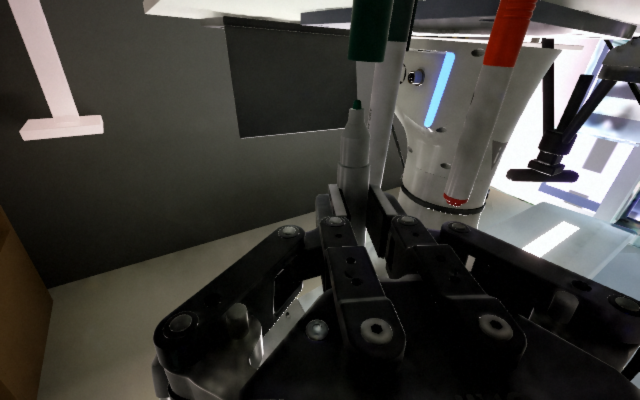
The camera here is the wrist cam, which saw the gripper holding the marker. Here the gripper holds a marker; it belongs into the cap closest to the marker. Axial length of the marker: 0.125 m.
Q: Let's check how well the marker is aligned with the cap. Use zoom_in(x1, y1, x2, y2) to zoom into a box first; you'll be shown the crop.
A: zoom_in(310, 50, 450, 190)
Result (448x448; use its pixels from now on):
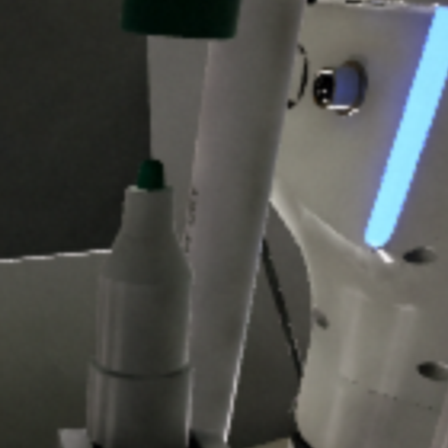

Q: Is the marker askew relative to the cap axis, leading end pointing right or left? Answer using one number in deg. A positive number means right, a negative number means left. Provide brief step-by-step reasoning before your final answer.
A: Leading end at (152, 159)
30 mm back along its center line: (142, 359)
If it were straight, that would be at (130, 358)
The difference has a component of 11.7 px right
At about 6.41 px/mm, that's 11.7 / 6.41 = 1.8 mm
Its rear end leans asin(1.8 / 30) = 3° that way, so its leading end points left
Answer: -3

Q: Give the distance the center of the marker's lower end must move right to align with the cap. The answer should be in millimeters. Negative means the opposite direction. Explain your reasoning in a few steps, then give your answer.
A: Leading end at (152, 159), cap at (177, 33)
Gap along the axis ≈ 16.0 mm
Pushed straight in, it lands at (165, 34)
Its miss has a component of 11.5 px left
Scale that way ≈ 7.47 px/mm
Offset = 11.5 / 7.47 = 1.5 mm
Answer: 1.5

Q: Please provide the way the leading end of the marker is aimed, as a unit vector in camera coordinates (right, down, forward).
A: [-0.01, -0.89, -0.46]

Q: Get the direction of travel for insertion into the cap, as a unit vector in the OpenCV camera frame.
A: [0.05, -0.88, -0.48]
